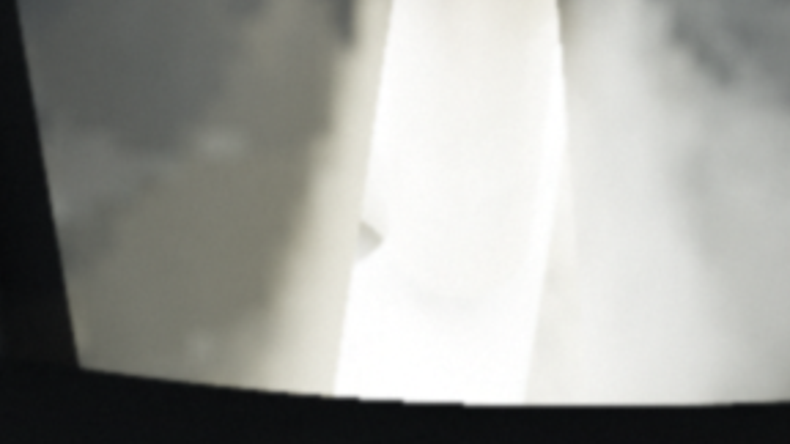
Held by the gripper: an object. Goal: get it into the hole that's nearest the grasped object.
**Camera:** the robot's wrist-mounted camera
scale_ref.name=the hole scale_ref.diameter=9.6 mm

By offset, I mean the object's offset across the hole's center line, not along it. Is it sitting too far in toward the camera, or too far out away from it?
Too far in toward the camera

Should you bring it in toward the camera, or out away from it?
Out away from it

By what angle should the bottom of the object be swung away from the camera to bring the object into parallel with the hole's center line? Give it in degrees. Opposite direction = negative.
1

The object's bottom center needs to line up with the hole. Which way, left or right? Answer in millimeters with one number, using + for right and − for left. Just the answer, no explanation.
-8.8
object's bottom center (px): [460, 233]
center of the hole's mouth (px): [320, 195]
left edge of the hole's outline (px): [240, 196]
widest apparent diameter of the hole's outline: 160 px
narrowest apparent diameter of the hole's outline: 145 px
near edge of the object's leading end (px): [462, 300]
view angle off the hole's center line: 24 degrees
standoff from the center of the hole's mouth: 3.6 mm
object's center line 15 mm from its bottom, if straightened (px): [467, 130]
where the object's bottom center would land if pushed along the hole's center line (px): [459, 255]
